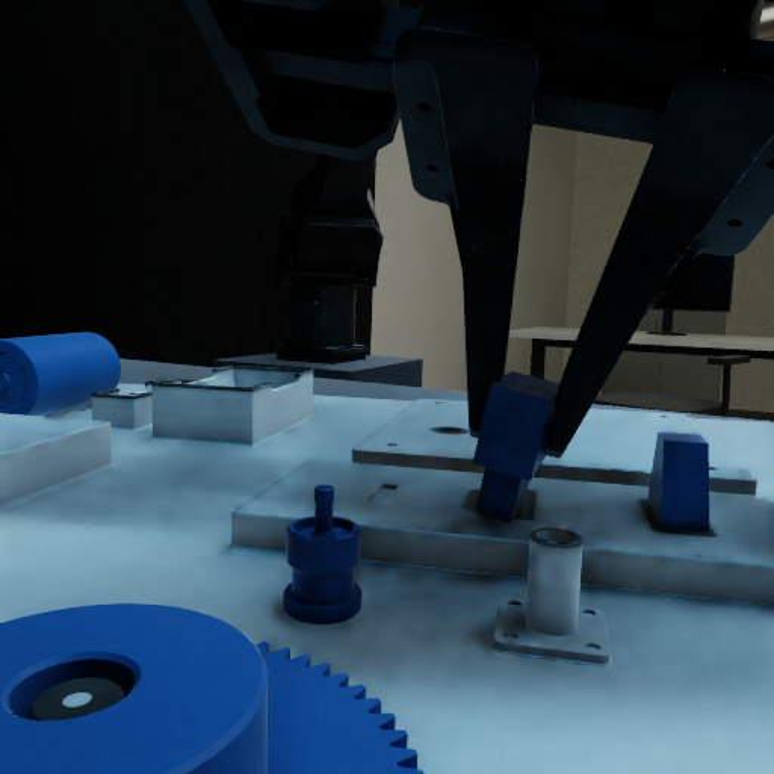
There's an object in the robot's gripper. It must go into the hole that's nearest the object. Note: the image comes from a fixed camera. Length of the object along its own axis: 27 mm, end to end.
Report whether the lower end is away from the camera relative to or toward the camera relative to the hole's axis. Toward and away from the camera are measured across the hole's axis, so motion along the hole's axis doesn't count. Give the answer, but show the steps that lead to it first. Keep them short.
Lower end at [499, 505], hole at [500, 501]
Gap along the axis ≈ 2.0 mm
Pushed straight in, it lands at [499, 514]
Its miss has a component of 13.4 px toward the camera
Scale that way ≈ 1.32 px/mm
Offset = 13.4 / 1.32 = 10.2 mm
Answer: Toward
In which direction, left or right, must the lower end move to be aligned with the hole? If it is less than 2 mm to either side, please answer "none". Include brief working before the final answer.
Lower end at [499, 505], hole at [500, 501]
Gap along the axis ≈ 2.0 mm
Pushed straight in, it lands at [499, 514]
Its miss has a component of 0.6 px left
Scale that way ≈ 4.64 px/mm
Offset = 0.6 / 4.64 = 0.1 mm
Answer: none
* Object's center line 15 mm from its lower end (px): [516, 438]
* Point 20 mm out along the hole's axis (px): [505, 413]
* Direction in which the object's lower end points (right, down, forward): [-0.19, 0.96, 0.22]
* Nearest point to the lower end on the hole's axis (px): [501, 492]
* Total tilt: 11°
